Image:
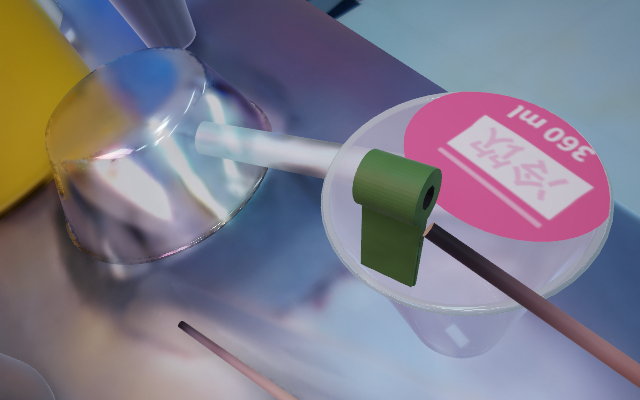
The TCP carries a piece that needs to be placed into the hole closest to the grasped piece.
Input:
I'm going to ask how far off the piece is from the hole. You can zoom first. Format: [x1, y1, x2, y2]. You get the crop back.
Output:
[360, 160, 540, 340]
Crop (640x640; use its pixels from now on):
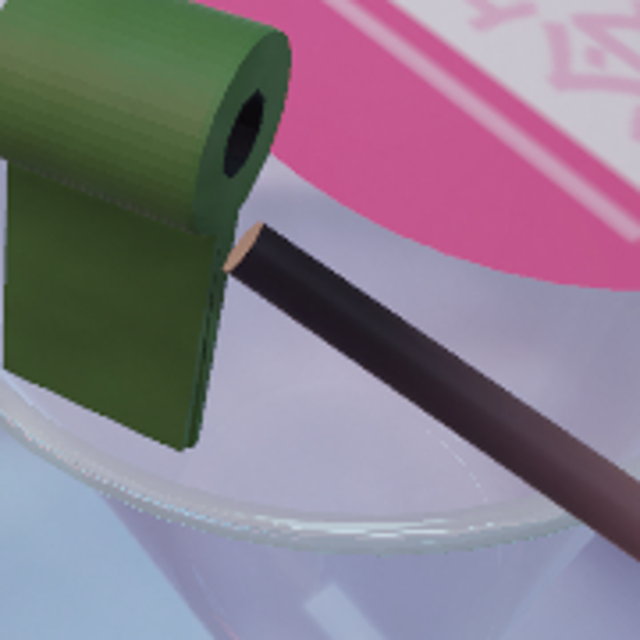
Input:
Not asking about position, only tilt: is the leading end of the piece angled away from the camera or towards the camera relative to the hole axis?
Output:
towards
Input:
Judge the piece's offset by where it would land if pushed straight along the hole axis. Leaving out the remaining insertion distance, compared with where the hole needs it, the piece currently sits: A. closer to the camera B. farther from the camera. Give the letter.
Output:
A
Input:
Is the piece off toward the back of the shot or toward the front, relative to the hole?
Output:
Toward the front
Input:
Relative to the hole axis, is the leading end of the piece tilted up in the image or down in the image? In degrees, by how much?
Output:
up, 15°
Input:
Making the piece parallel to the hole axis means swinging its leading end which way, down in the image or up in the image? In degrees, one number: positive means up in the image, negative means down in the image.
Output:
-15
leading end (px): (242, 246)
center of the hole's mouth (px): (244, 134)
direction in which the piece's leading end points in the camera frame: [-0.82, -0.57, 0.03]
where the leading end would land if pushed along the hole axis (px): (189, 226)
